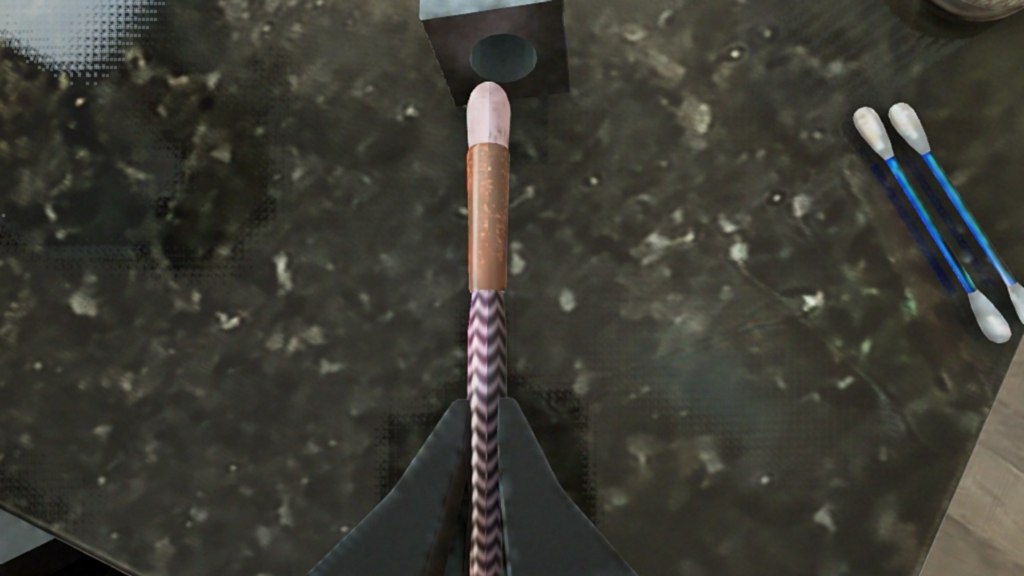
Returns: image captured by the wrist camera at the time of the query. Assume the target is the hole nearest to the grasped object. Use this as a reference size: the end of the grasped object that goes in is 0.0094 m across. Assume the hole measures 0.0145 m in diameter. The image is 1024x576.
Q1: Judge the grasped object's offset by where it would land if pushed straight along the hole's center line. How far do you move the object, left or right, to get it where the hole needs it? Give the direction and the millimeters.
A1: 3 mm right
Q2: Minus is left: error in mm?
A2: -3 mm
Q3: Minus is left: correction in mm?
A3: 3 mm
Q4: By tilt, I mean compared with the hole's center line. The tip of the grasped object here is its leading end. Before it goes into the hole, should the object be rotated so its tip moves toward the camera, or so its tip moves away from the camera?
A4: It should be rotated so its tip moves away from the camera.
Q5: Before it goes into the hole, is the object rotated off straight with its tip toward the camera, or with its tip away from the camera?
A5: It's rotated with its tip toward the camera.
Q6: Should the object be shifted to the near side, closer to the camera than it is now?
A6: Yes
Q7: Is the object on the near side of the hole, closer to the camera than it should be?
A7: No
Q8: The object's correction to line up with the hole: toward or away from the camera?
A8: Toward
